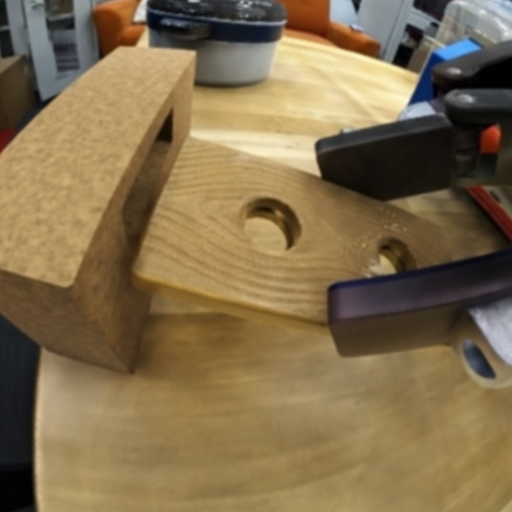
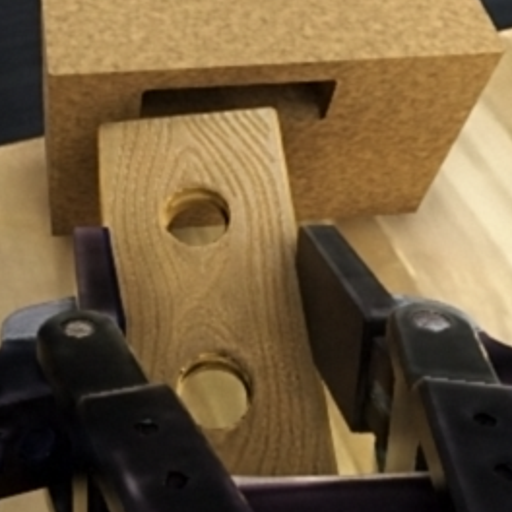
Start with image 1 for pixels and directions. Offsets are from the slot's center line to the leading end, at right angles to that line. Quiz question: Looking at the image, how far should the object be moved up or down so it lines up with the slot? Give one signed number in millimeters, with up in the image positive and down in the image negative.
+8.5 mm
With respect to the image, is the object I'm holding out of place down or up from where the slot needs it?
down
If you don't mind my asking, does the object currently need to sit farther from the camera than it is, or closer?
farther
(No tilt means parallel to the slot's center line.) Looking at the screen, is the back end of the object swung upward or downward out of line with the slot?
downward
